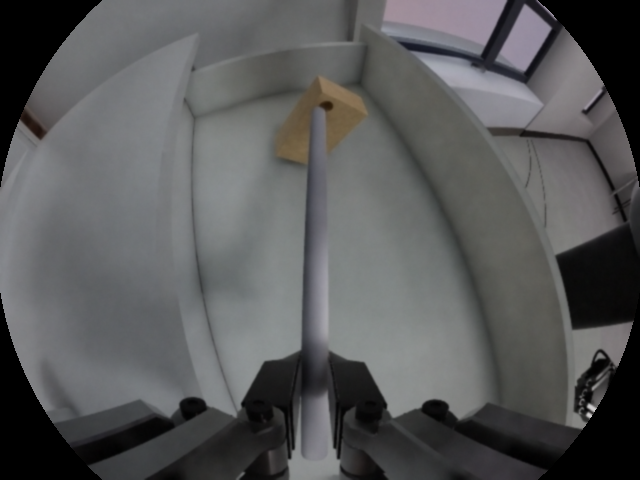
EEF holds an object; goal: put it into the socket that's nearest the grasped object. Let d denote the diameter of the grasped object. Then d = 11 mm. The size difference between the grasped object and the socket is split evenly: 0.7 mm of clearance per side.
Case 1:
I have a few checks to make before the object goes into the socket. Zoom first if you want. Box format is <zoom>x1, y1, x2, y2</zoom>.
<zoom>270, 80, 370, 180</zoom>
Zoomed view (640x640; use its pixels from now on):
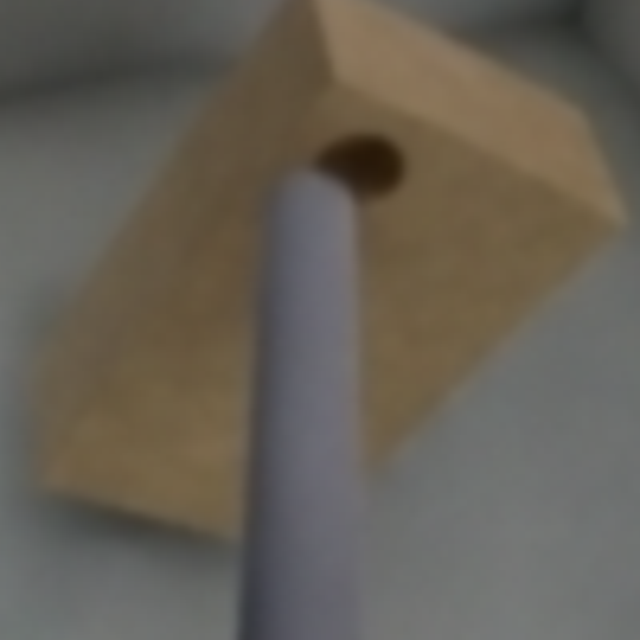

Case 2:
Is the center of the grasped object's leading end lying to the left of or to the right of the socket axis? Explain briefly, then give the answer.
Leading end at (308,200), socket at (359,170)
Gap along the axis ≈ 11.2 mm
Pushed straight in, it lands at (298,150)
Its miss has a component of 54.9 px to the left
Scale that way ≈ 7.66 px/mm
Offset = 54.9 / 7.66 = 7.2 mm
So: left

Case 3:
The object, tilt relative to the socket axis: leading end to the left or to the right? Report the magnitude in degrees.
right, 6°

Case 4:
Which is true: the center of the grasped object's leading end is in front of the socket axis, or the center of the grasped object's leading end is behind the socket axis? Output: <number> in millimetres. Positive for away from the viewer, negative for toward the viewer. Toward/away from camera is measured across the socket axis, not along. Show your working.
Leading end at (308,200), socket at (359,170)
Gap along the axis ≈ 11.2 mm
Pushed straight in, it lands at (298,150)
Its miss has a component of 31.5 px toward the viewer
Scale that way ≈ 5.75 px/mm
Offset = 31.5 / 5.75 = 5.5 mm
So: -5.5

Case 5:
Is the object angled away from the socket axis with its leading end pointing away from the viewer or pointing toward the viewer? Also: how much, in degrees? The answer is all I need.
away, 9°

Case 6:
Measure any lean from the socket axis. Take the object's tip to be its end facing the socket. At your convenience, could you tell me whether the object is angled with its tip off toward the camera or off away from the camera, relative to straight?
Away

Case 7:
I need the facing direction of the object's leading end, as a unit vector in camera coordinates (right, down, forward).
[0.00, -0.90, 0.44]

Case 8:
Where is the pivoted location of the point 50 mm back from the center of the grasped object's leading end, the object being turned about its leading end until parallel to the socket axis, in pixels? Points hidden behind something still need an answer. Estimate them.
(365,493)
